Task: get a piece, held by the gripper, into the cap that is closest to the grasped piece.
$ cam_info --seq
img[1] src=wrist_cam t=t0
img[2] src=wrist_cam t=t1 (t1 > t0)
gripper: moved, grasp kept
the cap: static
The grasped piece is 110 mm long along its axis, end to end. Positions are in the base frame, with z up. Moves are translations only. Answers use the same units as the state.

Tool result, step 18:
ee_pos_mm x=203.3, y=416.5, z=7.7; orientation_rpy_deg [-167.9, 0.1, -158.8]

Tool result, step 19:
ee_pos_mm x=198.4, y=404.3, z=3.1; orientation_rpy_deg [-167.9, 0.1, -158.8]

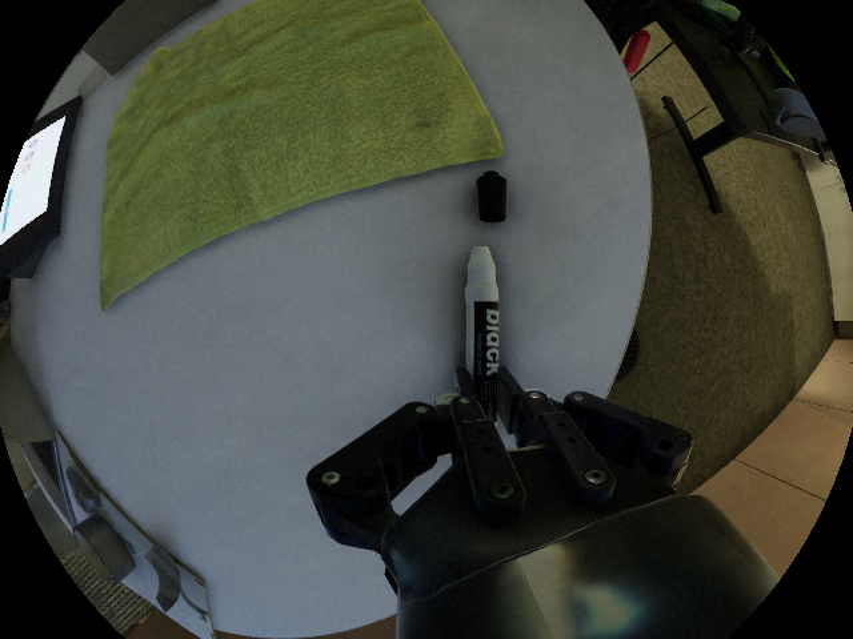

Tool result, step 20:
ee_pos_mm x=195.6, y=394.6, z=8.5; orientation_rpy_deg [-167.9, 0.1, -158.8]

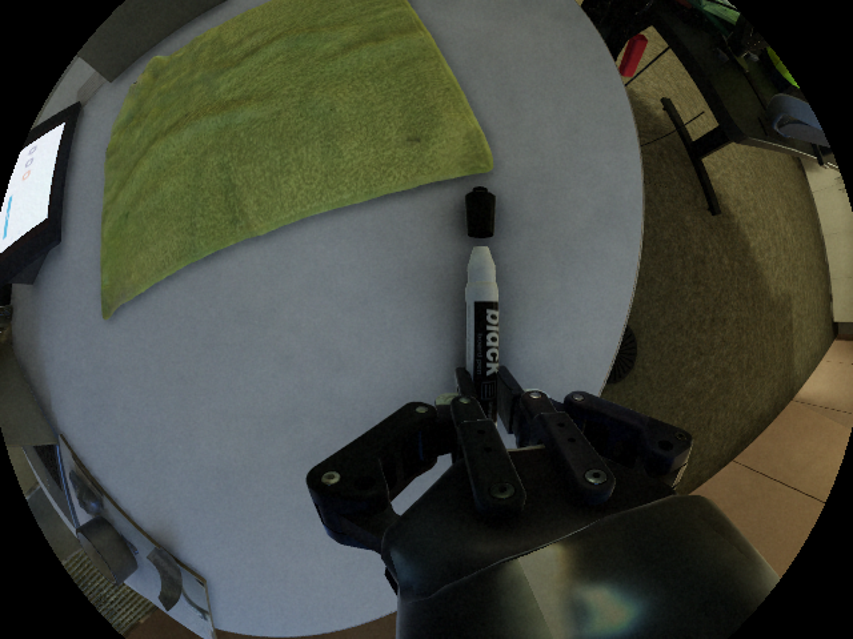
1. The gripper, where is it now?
x=195.6, y=394.6, z=8.5
